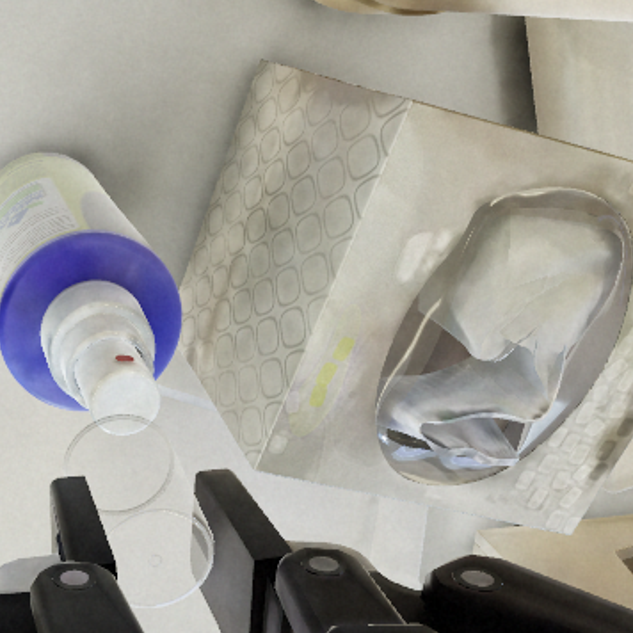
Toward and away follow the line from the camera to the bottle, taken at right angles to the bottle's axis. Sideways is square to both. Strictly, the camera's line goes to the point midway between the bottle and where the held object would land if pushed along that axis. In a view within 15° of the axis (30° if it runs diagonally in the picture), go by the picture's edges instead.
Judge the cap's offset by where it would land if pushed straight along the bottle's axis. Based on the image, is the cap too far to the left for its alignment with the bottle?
Yes
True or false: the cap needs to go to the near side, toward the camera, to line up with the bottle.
True
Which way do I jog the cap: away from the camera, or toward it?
toward
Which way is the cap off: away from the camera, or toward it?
away
